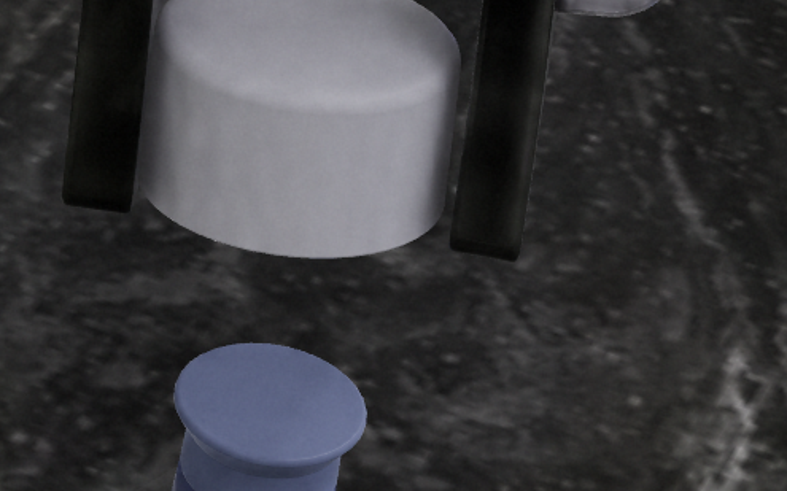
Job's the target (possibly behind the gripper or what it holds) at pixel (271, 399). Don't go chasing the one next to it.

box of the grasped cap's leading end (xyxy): [135, 116, 444, 259]
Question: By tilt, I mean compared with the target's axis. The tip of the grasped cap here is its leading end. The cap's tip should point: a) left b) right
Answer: a
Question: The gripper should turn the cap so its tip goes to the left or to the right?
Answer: So the tip goes to the left.
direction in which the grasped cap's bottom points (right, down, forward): [-0.12, 0.86, 0.50]
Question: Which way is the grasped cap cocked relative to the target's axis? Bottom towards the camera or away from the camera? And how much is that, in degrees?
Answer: 7.7 deg towards
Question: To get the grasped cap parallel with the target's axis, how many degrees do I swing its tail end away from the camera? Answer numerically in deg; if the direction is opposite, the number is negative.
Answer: -7.7
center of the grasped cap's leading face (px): (290,186)
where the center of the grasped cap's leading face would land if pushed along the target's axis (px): (252,396)
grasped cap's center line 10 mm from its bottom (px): (300,99)
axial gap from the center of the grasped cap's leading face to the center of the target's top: 27.3 mm
